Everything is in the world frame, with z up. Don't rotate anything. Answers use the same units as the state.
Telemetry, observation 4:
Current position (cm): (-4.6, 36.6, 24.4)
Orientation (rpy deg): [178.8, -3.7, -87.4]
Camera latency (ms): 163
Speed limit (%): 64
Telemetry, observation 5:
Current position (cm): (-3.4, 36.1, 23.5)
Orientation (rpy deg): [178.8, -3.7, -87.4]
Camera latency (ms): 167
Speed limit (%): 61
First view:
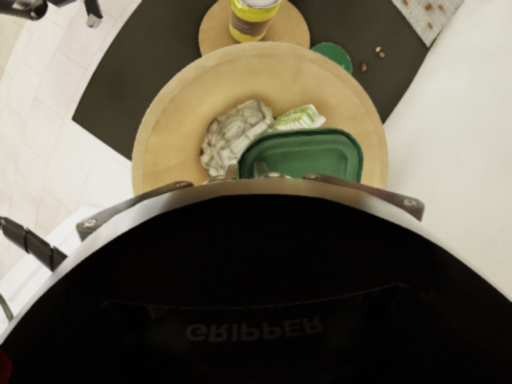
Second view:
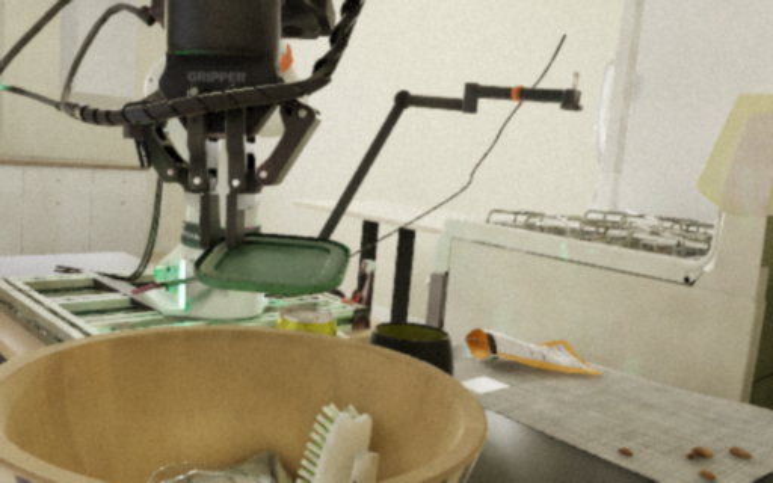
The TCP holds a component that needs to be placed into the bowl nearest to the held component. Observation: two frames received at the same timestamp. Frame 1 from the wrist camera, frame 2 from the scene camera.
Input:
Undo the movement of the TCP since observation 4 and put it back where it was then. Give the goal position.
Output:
(-4.6, 36.6, 24.4)

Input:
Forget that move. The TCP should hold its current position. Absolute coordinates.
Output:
(-3.4, 36.1, 23.5)
